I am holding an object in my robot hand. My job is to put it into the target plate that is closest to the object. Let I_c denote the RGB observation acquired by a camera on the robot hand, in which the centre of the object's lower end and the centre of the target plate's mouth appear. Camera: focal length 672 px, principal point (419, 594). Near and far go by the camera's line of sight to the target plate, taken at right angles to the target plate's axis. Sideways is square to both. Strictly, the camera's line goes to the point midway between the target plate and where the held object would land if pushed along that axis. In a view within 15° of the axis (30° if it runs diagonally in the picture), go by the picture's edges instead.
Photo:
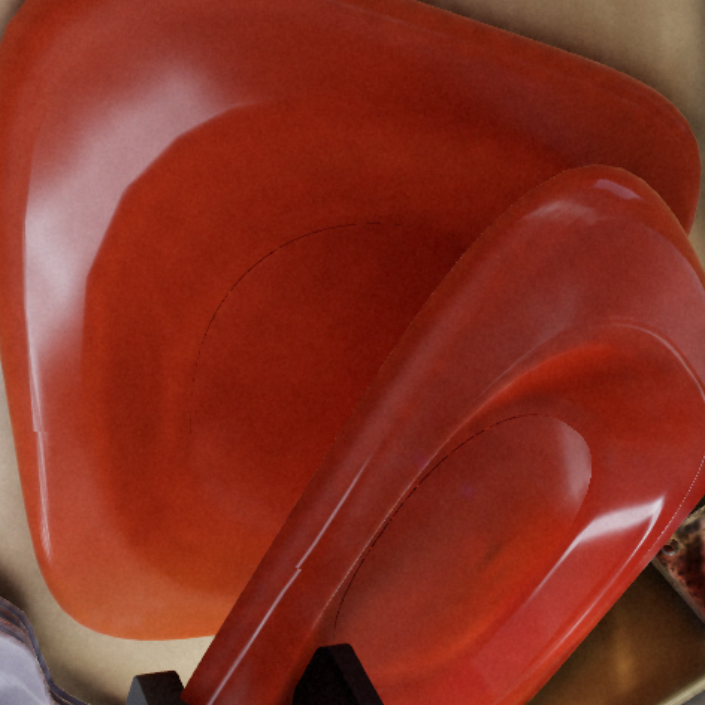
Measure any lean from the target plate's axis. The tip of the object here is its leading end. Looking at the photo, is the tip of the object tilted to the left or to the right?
To the left.
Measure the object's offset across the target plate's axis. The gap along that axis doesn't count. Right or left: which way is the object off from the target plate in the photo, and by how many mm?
Right, 1.1 mm
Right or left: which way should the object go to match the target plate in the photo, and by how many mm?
Left, 1.1 mm
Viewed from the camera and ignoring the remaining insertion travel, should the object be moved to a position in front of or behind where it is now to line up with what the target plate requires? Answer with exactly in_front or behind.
in_front
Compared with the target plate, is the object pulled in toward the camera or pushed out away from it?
Pushed out
